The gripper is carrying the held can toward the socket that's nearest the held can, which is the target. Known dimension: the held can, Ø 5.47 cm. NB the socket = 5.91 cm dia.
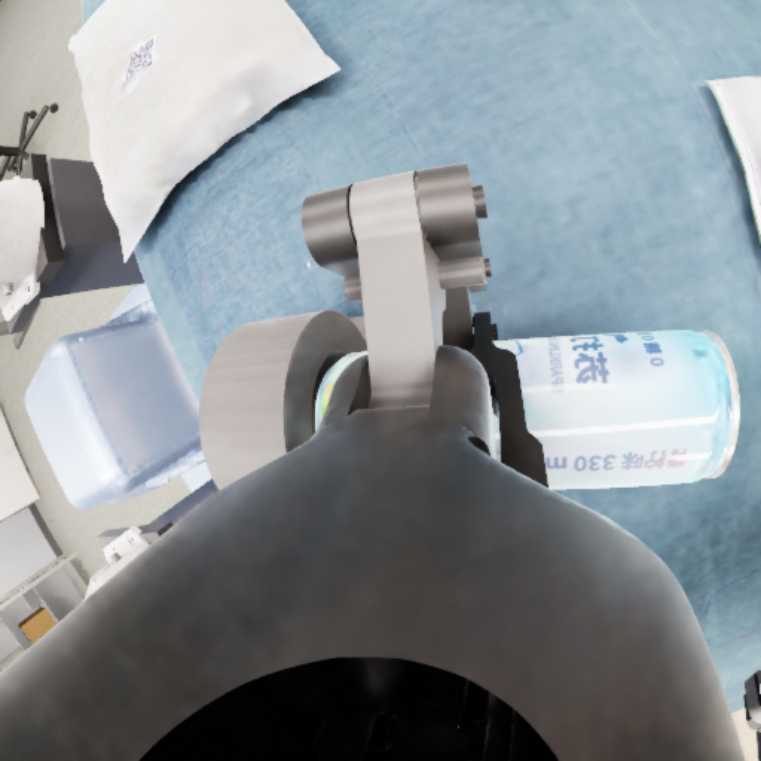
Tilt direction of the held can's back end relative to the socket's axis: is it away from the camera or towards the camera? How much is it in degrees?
towards, 4°
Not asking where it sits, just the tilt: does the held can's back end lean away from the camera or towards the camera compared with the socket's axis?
towards
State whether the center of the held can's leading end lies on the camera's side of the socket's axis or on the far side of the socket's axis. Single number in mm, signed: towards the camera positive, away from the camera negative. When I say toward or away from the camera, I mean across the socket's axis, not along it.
5.1
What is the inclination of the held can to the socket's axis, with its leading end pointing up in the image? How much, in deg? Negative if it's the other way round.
1
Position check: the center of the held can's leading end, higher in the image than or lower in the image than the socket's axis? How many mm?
lower, 0.1 mm
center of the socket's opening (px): (345, 418)
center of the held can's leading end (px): (345, 418)
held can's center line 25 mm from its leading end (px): (399, 417)
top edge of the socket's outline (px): (343, 351)
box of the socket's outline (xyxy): [311, 351, 369, 484]
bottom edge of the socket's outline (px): (346, 484)
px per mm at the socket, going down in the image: 2.3
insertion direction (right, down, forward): [-0.94, 0.06, 0.34]
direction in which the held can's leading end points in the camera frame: [-0.91, 0.05, 0.40]
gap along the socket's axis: 2.4 mm
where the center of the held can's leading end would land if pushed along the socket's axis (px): (339, 418)
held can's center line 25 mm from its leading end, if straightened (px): (401, 416)
